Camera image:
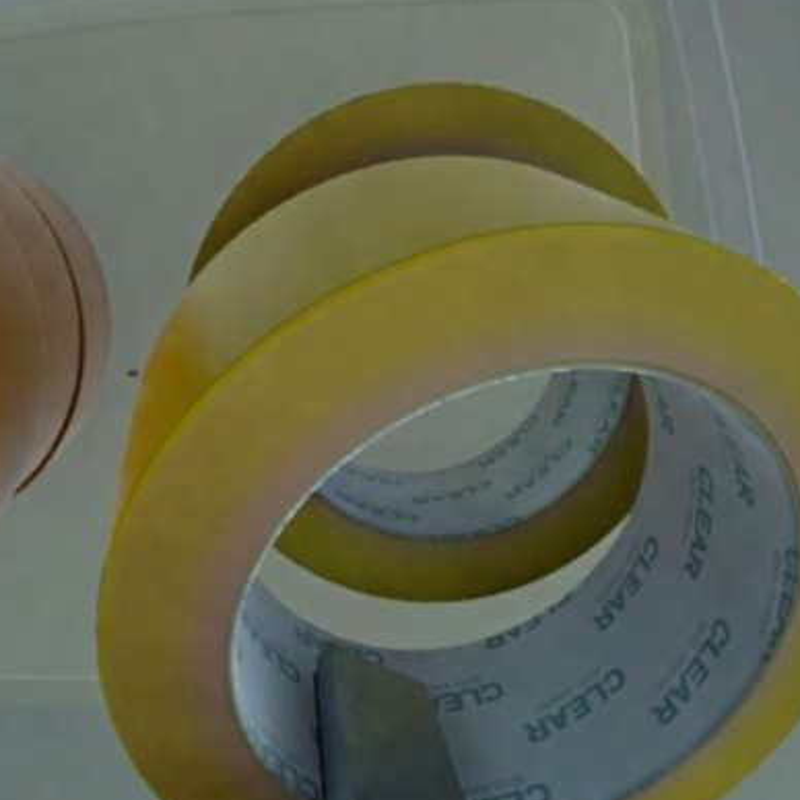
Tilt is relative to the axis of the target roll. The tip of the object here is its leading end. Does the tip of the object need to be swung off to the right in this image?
Yes.

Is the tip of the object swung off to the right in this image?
No.

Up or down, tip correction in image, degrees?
Down 11°

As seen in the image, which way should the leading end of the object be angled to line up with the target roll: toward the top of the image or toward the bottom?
bottom

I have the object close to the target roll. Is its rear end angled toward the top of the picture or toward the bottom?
Bottom

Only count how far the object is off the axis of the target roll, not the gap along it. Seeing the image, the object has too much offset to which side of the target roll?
The left

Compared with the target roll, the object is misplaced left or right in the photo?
Left

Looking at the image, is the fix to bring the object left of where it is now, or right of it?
The fix is to bring it right.

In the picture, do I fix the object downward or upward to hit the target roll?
Fix it upward in the picture.

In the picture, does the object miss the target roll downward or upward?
It misses downward in the picture.

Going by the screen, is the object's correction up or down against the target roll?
The correction is up on the screen.
